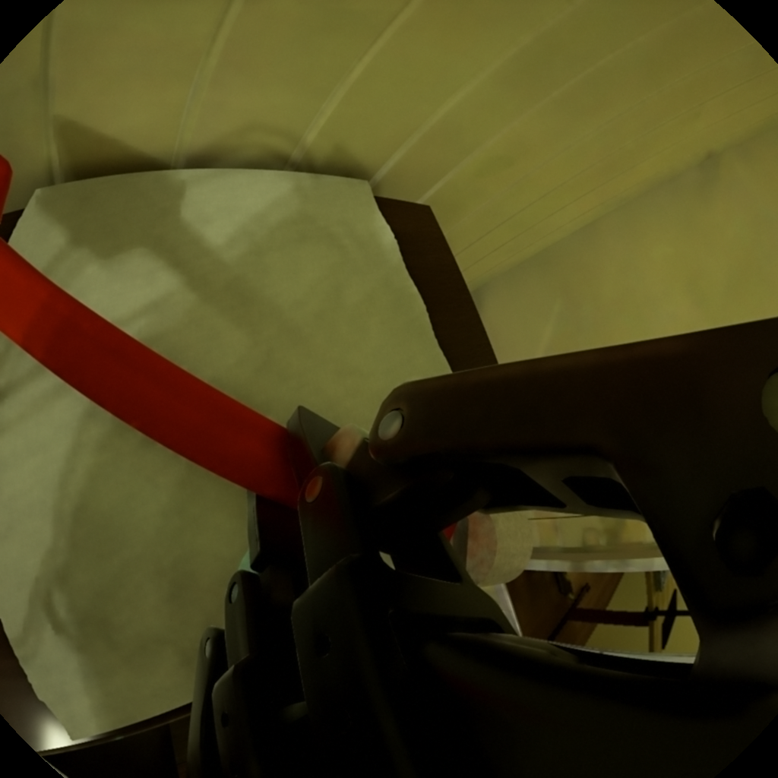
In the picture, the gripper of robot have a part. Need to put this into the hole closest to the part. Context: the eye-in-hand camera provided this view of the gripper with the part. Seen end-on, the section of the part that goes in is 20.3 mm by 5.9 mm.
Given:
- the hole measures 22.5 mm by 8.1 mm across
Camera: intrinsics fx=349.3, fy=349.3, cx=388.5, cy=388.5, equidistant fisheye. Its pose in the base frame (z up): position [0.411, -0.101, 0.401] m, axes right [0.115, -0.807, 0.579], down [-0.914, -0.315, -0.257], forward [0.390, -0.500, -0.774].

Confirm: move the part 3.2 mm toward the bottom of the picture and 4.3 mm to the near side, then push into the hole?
No. Tilt the part's back end 11.8° toward the bottom of the picture and 7.1° to the far side, pivoting on its leading end. Roll it 13.8° counterclockwise, as seen from its back end. Then make that move, and push it straight in.

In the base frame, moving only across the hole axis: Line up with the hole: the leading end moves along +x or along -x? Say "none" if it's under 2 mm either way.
-x

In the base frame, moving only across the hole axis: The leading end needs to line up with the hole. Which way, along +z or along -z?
+z

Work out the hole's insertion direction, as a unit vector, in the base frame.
[0.04, -1.00, 0.00]

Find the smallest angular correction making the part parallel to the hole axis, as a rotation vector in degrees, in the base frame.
[-6, 0, 12]

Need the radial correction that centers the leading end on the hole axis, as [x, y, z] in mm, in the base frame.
[-3.0, -0.1, 4.5]
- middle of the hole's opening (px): (460, 544)
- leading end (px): (447, 536)
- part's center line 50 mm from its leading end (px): (349, 498)
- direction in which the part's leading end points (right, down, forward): [0.71, 0.49, 0.51]
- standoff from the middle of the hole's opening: 2.8 mm
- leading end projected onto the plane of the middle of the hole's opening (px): (452, 536)
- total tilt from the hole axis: 13.7°
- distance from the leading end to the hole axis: 5.4 mm
